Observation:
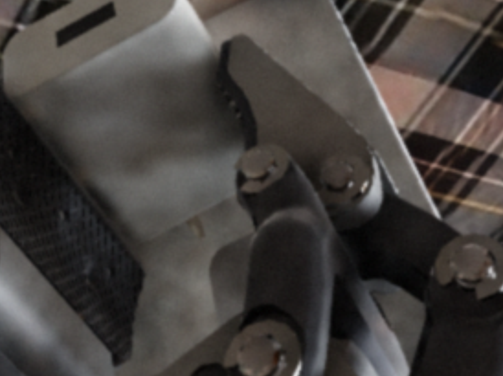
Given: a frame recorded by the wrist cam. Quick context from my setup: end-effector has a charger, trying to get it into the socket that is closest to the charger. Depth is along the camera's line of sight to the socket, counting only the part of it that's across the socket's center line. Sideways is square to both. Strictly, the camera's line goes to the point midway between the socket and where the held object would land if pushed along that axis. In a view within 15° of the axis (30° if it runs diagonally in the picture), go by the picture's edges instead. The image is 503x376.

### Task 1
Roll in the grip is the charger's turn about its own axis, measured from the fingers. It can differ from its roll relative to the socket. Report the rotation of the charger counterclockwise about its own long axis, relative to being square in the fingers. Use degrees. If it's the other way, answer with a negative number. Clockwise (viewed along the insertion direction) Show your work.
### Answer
Across its leading end, its midline runs from [198, 232] to [252, 203]
Square in the fingers, that would run from [197, 229] to [253, 206]
So it's rolled about 7° counterclockwise
=> 7

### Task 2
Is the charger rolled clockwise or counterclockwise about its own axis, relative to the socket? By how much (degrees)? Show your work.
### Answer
Across its leading end, its midline runs from [198, 232] to [252, 203]
Matched to the socket, that would run from [198, 229] to [252, 205]
So it's rolled about 5° counterclockwise
=> Counterclockwise, 5°

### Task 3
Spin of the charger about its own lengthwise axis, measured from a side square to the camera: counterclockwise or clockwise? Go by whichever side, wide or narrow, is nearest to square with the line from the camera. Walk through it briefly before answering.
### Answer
Across its leading end, its midline runs from [198, 232] to [252, 203]
Square to the camera, that would run from [201, 237] to [249, 198]
So it's rolled about 14° clockwise
=> Clockwise

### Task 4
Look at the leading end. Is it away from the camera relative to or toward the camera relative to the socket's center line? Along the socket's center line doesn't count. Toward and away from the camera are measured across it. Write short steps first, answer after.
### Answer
Leading end at [225, 217], socket at [294, 262]
Gap along the axis ≈ 3.1 mm
Pushed straight in, it lands at [231, 225]
Its miss has a component of 68.7 px away from the camera
Scale that way ≈ 3.69 px/mm
Offset = 68.7 / 3.69 = 18.6 mm
=> Away
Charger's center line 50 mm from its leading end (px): [120, 71]
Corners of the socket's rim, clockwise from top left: [205, 253], [360, 184], [396, 272], [221, 347]
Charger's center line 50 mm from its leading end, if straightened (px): [116, 75]
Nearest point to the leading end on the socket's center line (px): [288, 254]
